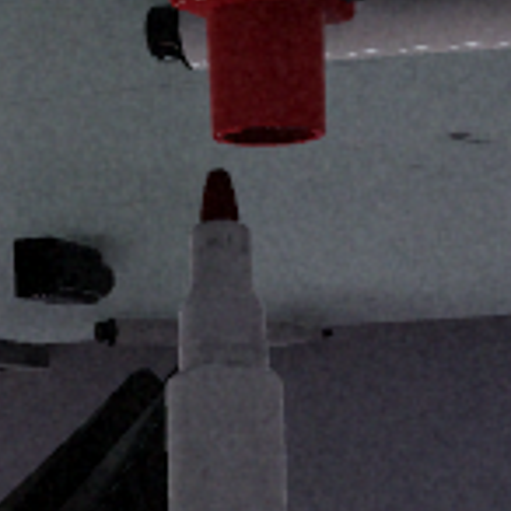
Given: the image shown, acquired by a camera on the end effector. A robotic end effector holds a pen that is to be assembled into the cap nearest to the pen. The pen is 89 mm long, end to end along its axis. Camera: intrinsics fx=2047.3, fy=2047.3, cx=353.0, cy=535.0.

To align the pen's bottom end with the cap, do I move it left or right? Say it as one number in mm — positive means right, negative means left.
4.2

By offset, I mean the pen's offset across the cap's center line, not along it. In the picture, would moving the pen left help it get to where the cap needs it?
No

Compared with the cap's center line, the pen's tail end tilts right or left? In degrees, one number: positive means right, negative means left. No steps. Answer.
0

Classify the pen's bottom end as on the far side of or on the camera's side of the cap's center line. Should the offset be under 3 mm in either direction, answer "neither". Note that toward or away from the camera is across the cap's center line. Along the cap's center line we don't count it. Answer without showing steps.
neither

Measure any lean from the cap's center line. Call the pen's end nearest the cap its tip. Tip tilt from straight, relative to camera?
17° away from the camera.

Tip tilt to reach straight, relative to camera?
17° toward the camera.
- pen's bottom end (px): (218, 172)
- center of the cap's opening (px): (269, 136)
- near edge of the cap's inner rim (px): (269, 127)
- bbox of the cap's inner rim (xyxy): [222, 127, 315, 144]
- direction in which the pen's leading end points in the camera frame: [-0.05, -0.96, 0.27]
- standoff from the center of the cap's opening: 2.4 mm
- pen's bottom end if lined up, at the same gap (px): (270, 166)
